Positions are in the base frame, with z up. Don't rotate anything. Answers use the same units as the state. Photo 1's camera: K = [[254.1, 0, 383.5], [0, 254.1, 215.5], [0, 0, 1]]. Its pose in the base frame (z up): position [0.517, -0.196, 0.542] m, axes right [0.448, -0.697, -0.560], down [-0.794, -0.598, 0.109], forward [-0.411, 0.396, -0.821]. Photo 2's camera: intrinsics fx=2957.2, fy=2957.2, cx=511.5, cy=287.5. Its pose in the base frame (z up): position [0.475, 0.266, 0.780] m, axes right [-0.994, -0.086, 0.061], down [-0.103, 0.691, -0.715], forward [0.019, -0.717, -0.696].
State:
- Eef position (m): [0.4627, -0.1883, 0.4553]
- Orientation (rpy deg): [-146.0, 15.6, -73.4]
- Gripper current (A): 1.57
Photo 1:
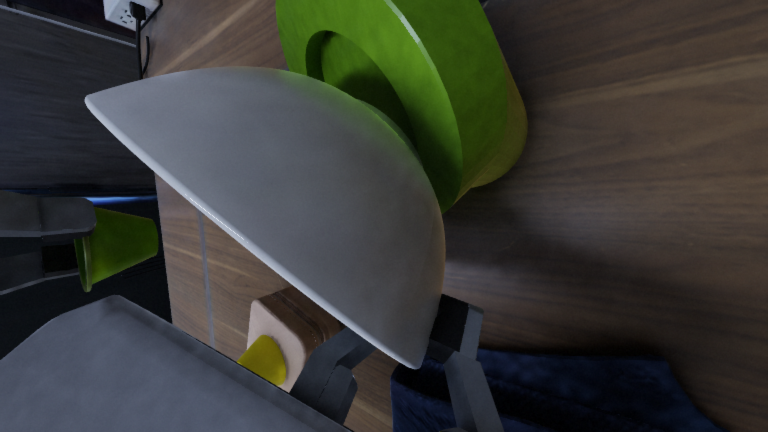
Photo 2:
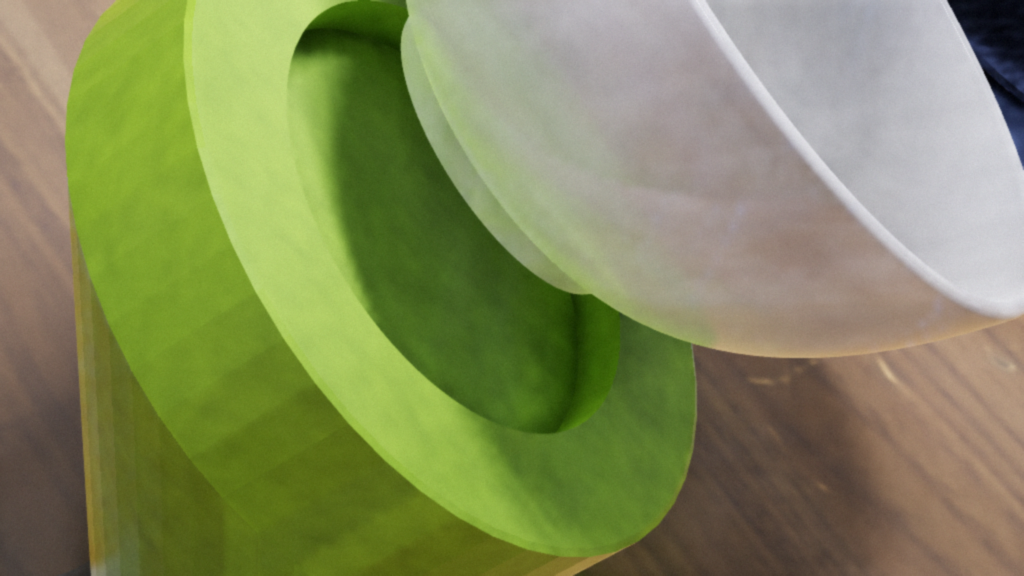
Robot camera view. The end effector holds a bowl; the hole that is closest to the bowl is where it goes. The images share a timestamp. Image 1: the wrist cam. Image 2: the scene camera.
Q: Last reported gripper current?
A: 1.57 A

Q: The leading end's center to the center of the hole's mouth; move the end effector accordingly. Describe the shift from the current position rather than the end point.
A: [0.0065, 0.0171, -0.0001]
